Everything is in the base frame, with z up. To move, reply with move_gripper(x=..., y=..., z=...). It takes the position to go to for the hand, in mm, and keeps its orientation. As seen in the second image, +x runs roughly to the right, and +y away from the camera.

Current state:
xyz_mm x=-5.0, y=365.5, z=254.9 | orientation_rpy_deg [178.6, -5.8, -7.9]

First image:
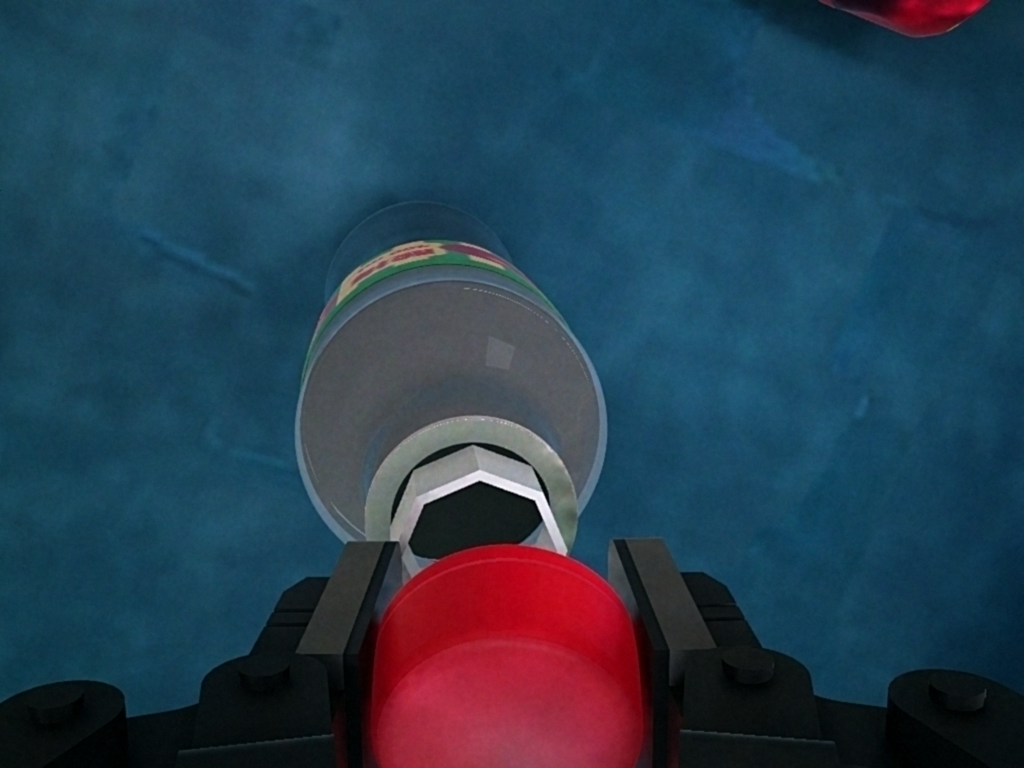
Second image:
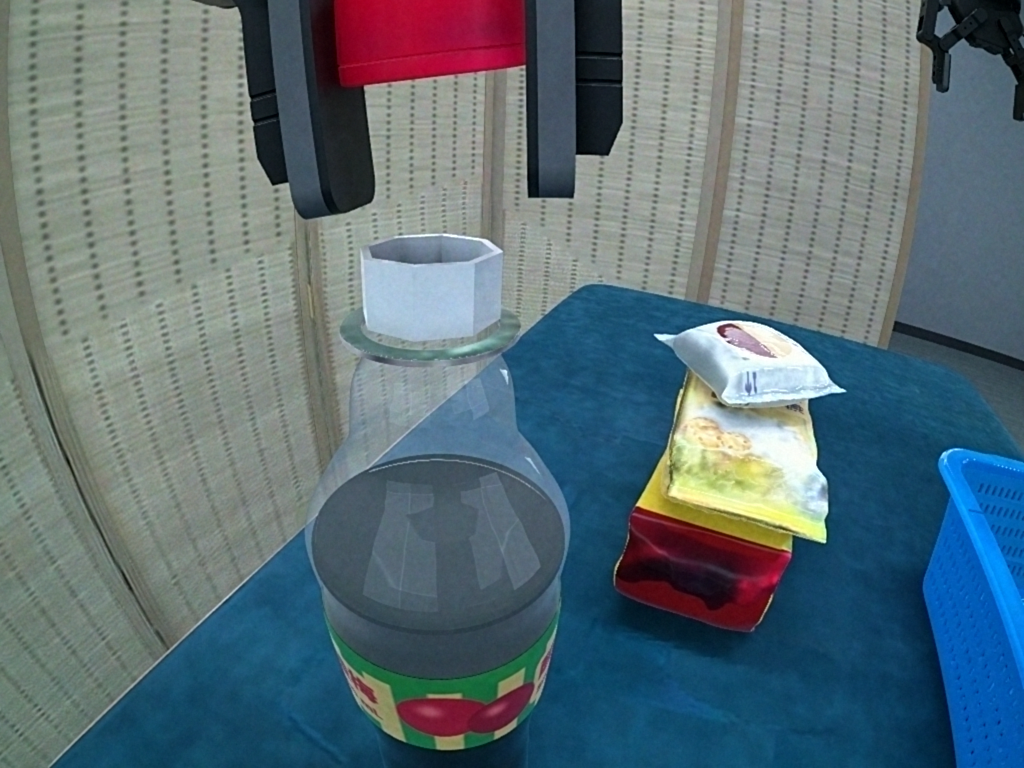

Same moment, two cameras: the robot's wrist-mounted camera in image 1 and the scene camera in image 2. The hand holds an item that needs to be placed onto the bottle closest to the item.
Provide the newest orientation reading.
[178.6, -5.8, -7.9]
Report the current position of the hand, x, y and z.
x=-5.0, y=365.5, z=254.9
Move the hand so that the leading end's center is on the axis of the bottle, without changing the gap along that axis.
move_gripper(x=-5.5, y=365.7, z=254.9)
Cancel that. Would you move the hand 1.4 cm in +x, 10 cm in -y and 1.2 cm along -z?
move_gripper(x=9.0, y=265.5, z=242.9)
